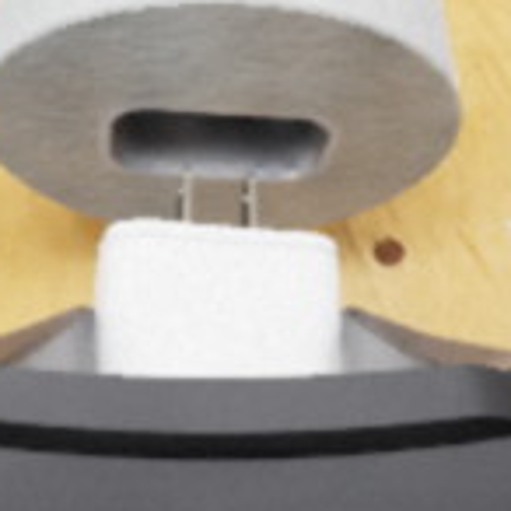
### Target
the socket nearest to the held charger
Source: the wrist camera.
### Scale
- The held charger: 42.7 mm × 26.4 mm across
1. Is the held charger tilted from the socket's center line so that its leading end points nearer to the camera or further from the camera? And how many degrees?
Nearer, 1°

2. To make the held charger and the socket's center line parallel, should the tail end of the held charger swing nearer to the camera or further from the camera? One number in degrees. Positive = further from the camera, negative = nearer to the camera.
-1
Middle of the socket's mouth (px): x=217, y=147
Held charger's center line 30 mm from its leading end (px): x=216, y=320

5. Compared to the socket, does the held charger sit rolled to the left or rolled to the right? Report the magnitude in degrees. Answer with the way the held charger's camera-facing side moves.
Right, 8°

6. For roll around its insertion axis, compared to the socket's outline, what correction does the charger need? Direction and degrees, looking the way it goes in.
Counterclockwise 8°

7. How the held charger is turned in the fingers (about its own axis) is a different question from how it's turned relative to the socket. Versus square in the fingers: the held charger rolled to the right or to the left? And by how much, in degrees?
Right, 13°

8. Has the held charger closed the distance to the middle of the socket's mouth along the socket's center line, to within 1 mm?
No
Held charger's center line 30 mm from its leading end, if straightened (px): x=215, y=319
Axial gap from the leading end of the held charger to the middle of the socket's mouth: 10 mm
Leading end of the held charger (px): x=216, y=175
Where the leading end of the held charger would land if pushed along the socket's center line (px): x=217, y=129

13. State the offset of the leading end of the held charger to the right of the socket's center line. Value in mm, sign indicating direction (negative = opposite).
0

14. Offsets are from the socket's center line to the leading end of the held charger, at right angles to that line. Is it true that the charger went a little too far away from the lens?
No

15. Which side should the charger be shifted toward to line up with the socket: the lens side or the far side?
the far side
